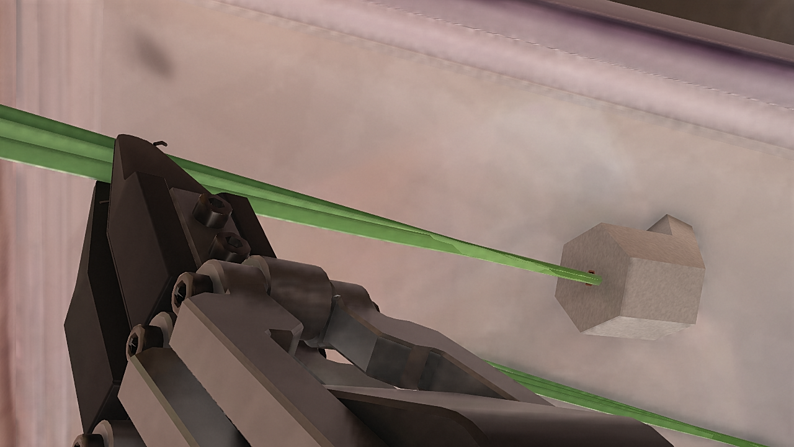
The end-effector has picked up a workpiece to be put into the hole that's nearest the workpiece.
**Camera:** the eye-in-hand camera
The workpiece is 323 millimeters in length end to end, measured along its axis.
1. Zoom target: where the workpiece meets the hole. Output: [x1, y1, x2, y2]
[550, 230, 650, 330]
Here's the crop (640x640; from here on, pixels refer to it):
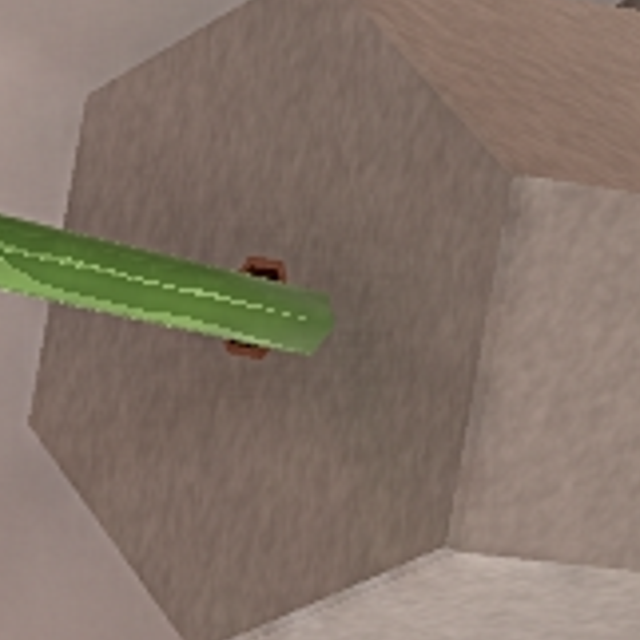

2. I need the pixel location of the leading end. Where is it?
[315, 324]

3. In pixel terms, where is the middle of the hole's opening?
[255, 307]

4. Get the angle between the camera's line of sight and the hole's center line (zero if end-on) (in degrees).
48°

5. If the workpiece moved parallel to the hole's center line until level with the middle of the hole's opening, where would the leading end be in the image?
[341, 328]

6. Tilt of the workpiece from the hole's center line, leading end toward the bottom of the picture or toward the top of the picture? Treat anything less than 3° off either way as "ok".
down

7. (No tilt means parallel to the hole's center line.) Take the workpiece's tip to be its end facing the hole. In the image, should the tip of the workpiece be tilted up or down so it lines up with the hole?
up

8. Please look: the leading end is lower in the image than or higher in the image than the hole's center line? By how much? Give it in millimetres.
lower, 0.5 mm

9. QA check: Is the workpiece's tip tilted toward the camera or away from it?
The tip is tilted 10° away from the camera.

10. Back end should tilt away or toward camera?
away

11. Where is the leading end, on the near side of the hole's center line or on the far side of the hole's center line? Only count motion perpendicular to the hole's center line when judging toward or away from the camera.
near side

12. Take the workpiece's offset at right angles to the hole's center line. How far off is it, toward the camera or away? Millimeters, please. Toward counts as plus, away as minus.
+6.6 mm
